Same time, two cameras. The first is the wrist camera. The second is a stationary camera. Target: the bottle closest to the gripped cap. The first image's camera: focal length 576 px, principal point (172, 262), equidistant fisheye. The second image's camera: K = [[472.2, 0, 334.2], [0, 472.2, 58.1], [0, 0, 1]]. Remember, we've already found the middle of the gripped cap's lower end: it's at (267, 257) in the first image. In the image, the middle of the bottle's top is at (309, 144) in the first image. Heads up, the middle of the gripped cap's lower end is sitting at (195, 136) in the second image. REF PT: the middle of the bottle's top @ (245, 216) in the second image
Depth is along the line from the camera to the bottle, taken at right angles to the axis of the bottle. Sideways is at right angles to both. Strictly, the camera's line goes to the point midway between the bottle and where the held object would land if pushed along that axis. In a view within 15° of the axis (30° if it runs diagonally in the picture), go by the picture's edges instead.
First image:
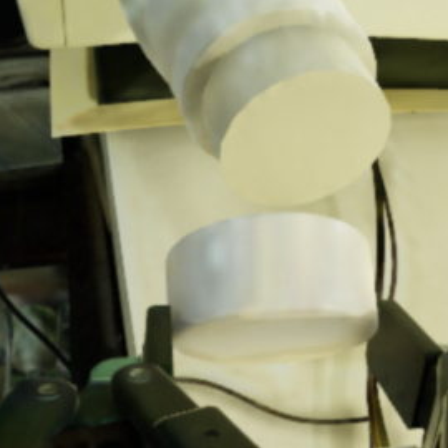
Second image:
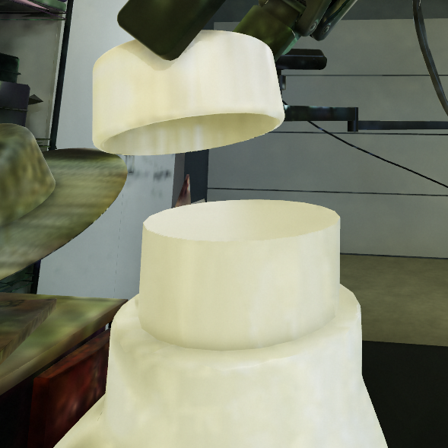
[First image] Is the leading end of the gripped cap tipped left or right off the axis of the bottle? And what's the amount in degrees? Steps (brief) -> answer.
Leading end at (267, 257)
20 mm back along its center line: (272, 320)
If it were straight, that would be at (286, 313)
The difference has a component of 16.7 px left
At about 3.47 px/mm, that's 16.7 / 3.47 = 4.8 mm
Its tail end leans asin(4.8 / 20) = 14° that way, so its leading end points right
=> Right, 14°
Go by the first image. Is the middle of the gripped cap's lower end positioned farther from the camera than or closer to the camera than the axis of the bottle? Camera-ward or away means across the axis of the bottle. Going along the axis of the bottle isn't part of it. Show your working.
The first image: leading end at (267, 257), bottle at (309, 144)
The second image: leading end at (195, 136), bottle at (245, 216)
Let g be the gap along the axis, d the offset away from the first image's camera, and s the offset to the right in the first image
s ≈ -24.6 mm
In the first image it looks 24.9 mm out along the axis: 0.74 g + 0.66 d + 0.06 s = 24.9
In the second image it looks -17.5 mm across the axis (right is positive): -1.0 d + 0.09 s = -17.5
Solving: g = 22.0 mm, d = 15.3 mm
=> Farther
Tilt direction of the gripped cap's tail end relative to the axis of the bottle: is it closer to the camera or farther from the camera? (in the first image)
Farther
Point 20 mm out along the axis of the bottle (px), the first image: (332, 192)
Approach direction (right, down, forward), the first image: [-0.18, -0.80, 0.58]
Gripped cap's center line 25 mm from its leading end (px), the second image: (188, 67)
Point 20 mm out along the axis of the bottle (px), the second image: (247, 146)
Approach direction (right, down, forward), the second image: [-0.01, 0.99, -0.12]
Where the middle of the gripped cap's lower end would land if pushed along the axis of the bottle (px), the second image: (192, 203)
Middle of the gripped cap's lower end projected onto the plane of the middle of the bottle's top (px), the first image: (248, 203)
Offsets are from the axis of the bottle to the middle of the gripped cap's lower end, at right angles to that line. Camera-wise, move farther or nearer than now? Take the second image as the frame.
Nearer
